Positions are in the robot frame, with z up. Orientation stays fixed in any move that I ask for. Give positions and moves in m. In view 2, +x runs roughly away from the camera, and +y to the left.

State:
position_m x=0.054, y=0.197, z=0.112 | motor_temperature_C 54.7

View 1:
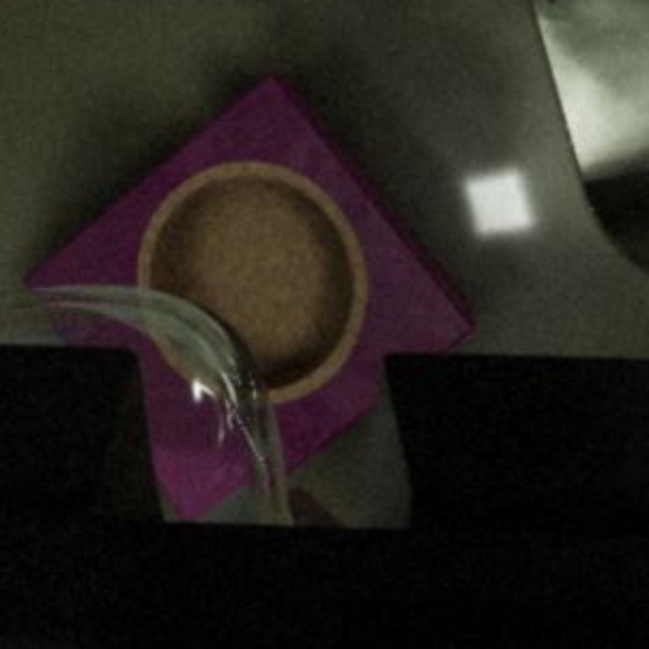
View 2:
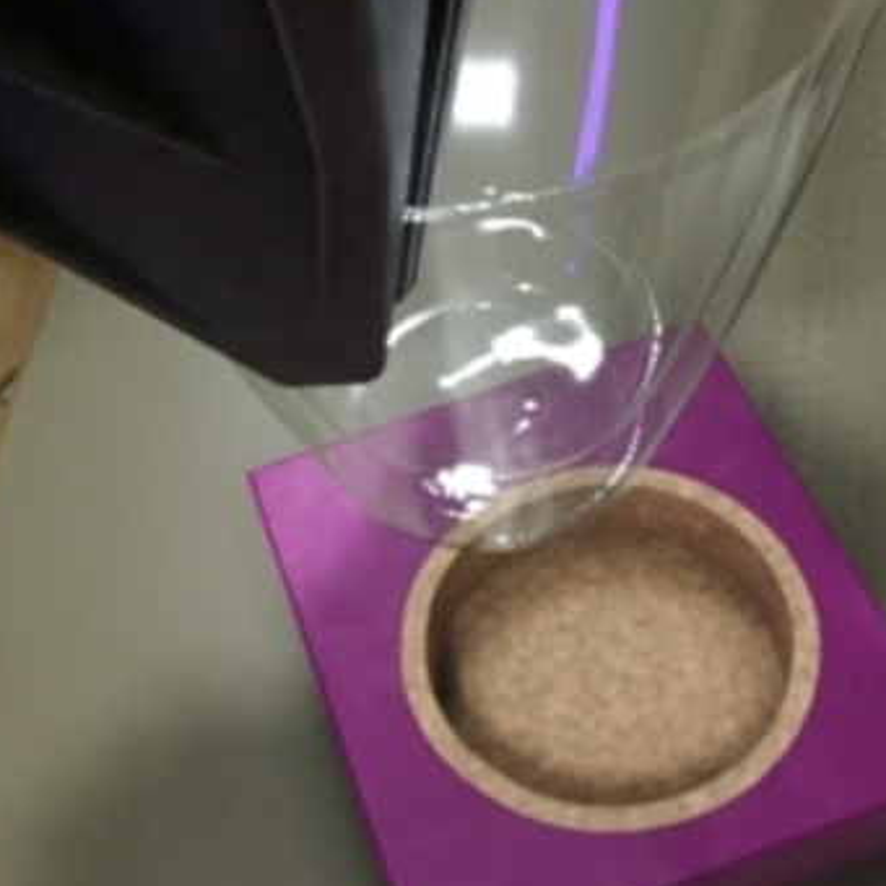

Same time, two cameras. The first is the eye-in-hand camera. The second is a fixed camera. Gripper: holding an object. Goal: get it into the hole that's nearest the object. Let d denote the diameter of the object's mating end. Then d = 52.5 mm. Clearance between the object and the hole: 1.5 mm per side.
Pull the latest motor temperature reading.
54.7 C
